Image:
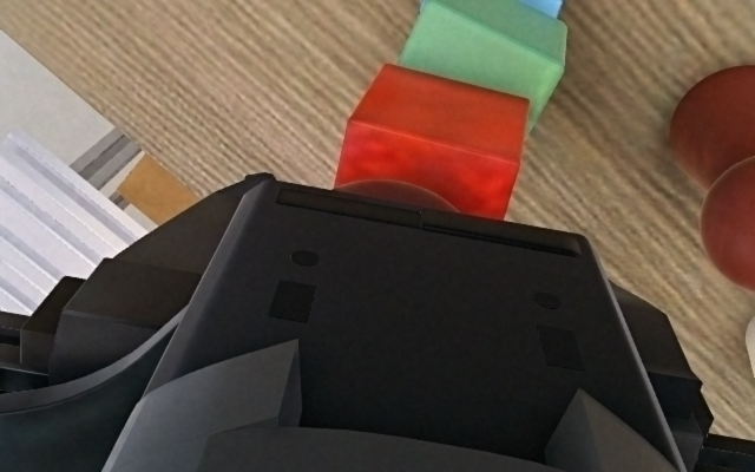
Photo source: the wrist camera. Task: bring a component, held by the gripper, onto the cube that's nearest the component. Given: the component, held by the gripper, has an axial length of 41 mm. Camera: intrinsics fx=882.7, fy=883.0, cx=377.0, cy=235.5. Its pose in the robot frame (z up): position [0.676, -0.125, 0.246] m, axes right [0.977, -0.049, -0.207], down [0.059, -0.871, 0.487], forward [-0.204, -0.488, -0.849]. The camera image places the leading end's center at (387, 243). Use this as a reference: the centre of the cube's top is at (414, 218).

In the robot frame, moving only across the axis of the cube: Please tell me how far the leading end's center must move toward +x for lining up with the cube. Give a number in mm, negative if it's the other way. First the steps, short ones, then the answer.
Move to the right ≈ 2.7 mm, along [0.94, -0.34, 0.00]
Move away from the viewer ≈ -0.9 mm, along [-0.34, -0.94, 0.00]
x: 2.7 × 0.94 + -0.9 × -0.34 = 2.8 mm
Answer: 2.8

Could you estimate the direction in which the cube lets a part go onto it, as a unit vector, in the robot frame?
[0.00, 0.00, -1.00]

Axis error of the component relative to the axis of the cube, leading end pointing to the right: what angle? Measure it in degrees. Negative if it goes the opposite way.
-9

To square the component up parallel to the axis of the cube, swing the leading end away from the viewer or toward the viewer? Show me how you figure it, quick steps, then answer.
If it were straight, the component would be seen about 32° from end-on
It's seen about 46° from end-on
Its tail end leans 46 - 32 = 14° away from the viewer, so its leading end points toward the viewer
Answer: away

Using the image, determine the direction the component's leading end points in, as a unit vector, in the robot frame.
[-0.06, 0.27, -0.96]

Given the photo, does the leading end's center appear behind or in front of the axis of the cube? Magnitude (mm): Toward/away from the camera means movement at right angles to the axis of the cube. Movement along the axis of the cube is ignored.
0.9 mm behind

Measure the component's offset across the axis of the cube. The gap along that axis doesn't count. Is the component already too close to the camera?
No

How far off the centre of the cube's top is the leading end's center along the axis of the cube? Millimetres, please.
9.3 mm

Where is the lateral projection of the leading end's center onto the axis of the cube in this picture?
(404, 245)

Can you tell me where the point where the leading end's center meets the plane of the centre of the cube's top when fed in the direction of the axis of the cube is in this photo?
(398, 216)
